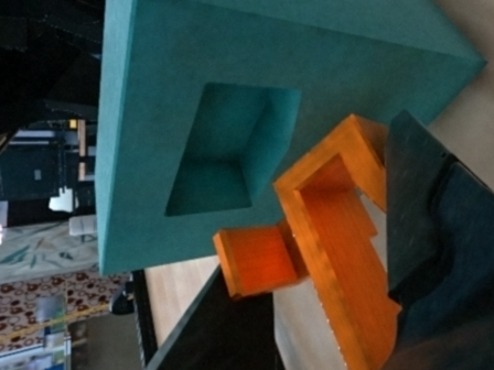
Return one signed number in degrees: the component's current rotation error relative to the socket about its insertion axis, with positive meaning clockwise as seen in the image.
18
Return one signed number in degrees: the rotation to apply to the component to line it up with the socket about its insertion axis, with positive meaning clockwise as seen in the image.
-18
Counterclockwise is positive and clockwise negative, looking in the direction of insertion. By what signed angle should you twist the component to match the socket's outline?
+18°
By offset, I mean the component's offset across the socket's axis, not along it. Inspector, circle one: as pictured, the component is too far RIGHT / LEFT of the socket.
Right
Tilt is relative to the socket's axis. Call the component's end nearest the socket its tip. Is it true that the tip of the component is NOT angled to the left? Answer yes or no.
no
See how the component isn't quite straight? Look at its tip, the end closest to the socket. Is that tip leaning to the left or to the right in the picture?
Left
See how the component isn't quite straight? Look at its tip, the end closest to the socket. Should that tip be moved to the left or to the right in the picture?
Right
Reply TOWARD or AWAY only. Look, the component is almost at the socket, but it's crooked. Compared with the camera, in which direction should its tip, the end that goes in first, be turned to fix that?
AWAY
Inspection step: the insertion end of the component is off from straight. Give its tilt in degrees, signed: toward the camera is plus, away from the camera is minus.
4°
